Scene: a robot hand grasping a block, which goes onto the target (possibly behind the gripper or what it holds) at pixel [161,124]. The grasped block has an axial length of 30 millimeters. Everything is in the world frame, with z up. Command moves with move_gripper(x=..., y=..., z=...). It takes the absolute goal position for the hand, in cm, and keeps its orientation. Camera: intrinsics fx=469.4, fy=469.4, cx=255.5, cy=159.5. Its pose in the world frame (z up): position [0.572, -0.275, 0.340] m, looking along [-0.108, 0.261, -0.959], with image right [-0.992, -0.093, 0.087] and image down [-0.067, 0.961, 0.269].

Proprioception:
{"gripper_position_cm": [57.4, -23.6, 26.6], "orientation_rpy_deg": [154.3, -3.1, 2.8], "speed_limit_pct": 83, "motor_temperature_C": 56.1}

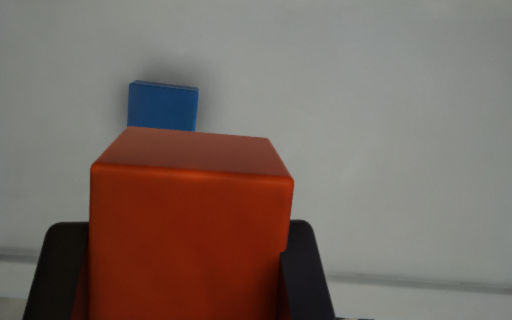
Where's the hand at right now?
[57.4, -23.6, 26.6]
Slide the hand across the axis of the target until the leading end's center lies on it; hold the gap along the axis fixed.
move_gripper(x=59.2, y=-22.8, z=26.6)
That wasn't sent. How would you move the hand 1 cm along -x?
move_gripper(x=56.4, y=-23.6, z=26.6)
